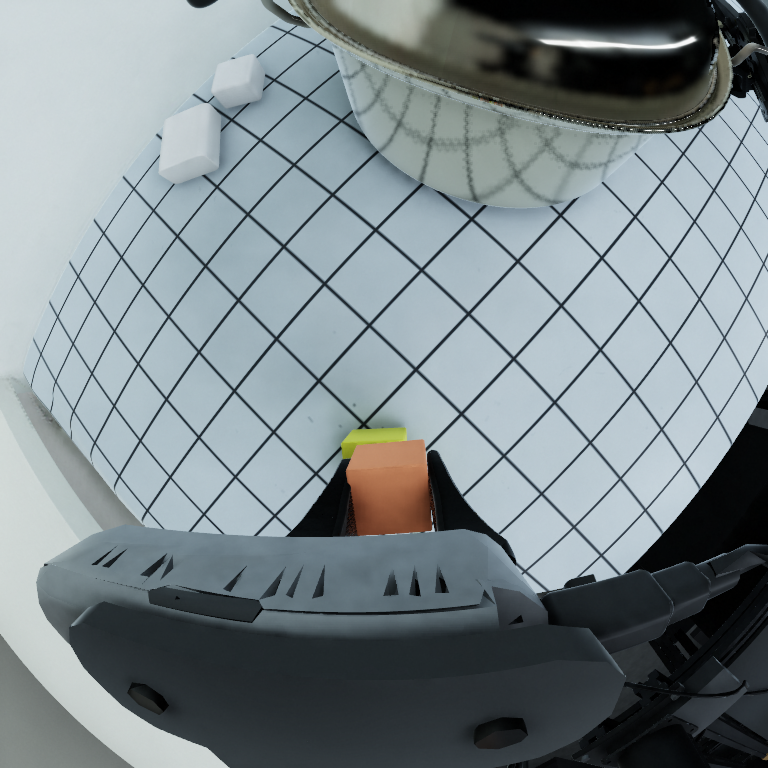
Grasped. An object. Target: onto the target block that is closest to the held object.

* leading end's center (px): [393, 472]
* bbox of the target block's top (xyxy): [340, 439, 407, 501]
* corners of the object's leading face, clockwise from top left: [355, 444], [424, 438], [429, 498], [364, 503]

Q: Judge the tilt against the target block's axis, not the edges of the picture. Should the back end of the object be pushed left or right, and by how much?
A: Left, 3°

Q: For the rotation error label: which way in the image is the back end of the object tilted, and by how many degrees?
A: Right, 3°

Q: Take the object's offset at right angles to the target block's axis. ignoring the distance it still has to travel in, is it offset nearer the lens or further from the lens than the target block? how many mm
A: nearer the lens, 6 mm

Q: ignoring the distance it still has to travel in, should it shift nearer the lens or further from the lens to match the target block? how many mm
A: further from the lens, 6 mm
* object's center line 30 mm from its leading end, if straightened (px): [388, 493]
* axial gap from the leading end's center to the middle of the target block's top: 8 mm

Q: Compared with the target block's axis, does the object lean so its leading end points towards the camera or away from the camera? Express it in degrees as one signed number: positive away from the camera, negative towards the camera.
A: -4

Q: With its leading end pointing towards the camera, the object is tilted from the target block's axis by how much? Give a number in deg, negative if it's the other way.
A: 4
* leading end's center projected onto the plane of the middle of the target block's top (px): [394, 467]

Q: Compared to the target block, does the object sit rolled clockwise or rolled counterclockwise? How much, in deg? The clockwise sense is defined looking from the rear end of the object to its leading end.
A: counterclockwise, 3°

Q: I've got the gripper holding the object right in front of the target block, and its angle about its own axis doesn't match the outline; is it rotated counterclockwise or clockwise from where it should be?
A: It's rotated 3° counterclockwise from where it should be.
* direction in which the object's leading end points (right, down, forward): [0.07, -0.17, 0.98]
